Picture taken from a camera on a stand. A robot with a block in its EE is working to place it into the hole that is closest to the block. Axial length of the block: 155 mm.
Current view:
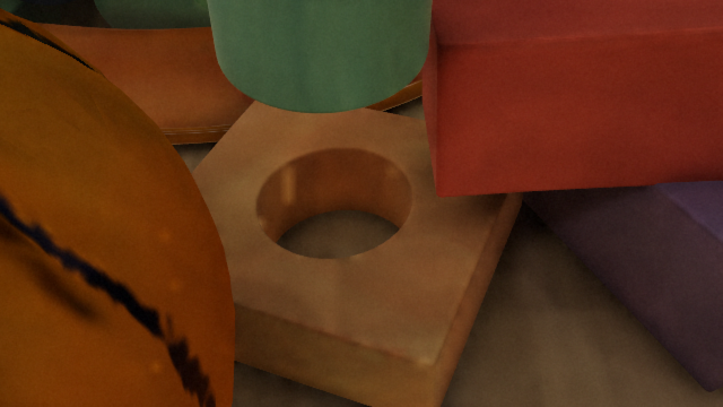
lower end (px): (322, 46)
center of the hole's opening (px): (335, 199)
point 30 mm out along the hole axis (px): (325, 93)
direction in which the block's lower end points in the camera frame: [0.01, 0.67, 0.74]
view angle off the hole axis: 49°
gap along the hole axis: 52.0 mm
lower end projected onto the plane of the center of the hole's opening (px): (343, 254)
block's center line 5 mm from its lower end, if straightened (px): (320, 20)

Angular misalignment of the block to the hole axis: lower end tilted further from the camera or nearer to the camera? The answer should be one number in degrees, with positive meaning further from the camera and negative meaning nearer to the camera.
7

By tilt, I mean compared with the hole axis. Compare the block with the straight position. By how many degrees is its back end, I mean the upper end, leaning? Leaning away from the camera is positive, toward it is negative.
-7°

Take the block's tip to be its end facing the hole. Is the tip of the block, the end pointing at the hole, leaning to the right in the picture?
No

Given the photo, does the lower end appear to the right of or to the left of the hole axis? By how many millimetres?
0.5 mm right

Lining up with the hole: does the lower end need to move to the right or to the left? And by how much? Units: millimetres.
0.5 mm left

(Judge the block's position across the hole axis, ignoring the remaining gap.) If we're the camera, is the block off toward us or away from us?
toward us

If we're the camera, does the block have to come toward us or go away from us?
away from us
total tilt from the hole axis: 7°
